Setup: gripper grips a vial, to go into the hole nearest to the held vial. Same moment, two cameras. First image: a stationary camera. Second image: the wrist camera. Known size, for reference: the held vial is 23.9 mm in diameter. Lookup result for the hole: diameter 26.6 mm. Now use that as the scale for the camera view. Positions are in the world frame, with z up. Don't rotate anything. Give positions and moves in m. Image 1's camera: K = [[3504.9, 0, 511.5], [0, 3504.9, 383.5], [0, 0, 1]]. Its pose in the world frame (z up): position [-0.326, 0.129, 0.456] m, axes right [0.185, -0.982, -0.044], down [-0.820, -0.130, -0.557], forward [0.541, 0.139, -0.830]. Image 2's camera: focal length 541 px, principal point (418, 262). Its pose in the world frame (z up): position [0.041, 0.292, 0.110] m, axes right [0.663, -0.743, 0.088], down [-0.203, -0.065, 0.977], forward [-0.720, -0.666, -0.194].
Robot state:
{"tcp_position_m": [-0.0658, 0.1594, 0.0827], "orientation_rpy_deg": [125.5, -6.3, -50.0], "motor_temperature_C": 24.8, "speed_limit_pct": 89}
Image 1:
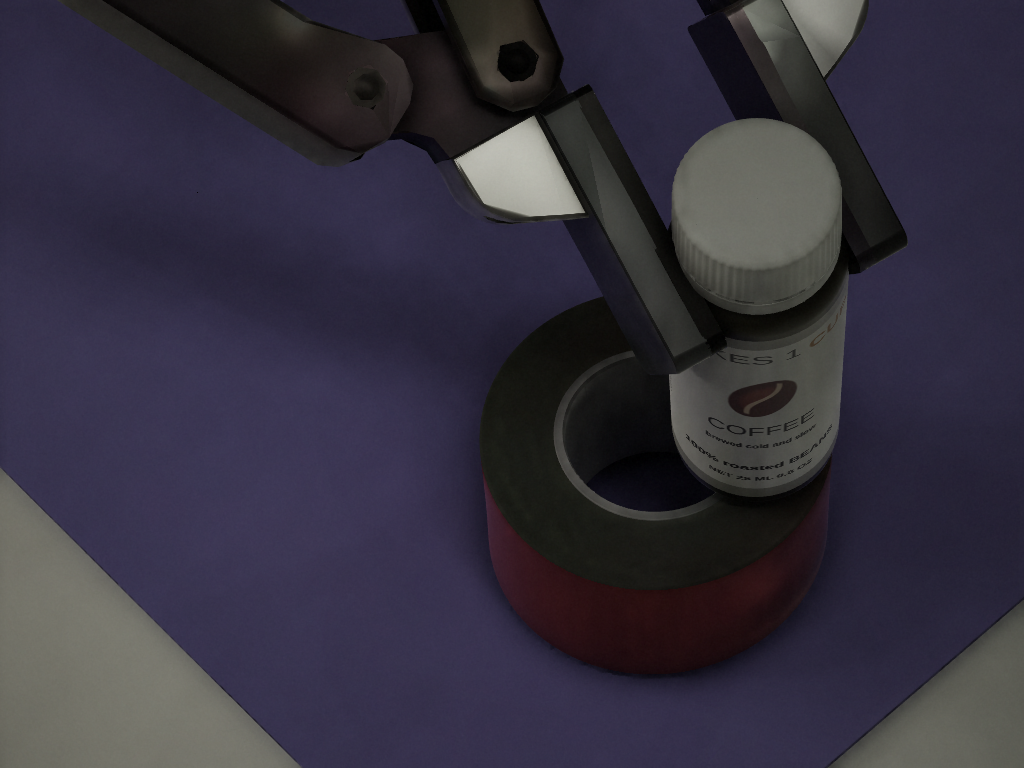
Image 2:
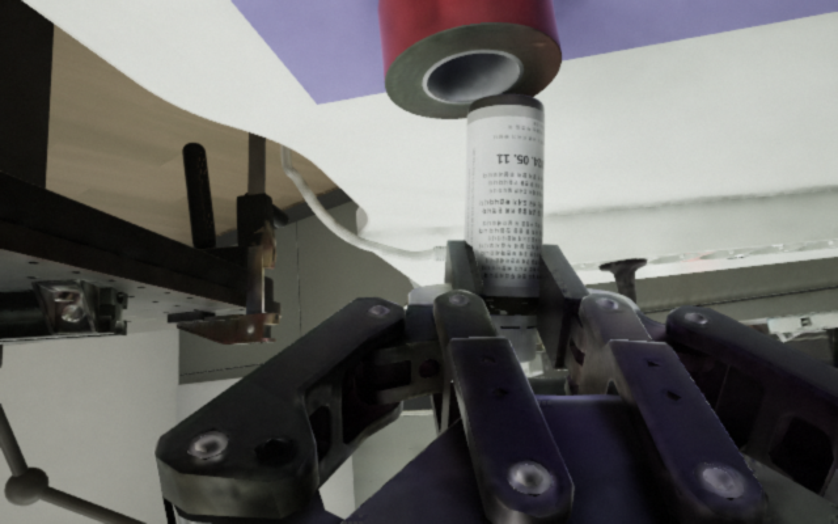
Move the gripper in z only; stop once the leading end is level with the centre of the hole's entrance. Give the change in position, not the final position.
[0.0000, 0.0000, -0.0042]
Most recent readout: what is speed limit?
89%
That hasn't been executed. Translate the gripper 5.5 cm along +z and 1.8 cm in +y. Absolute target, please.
[-0.0658, 0.1774, 0.1377]
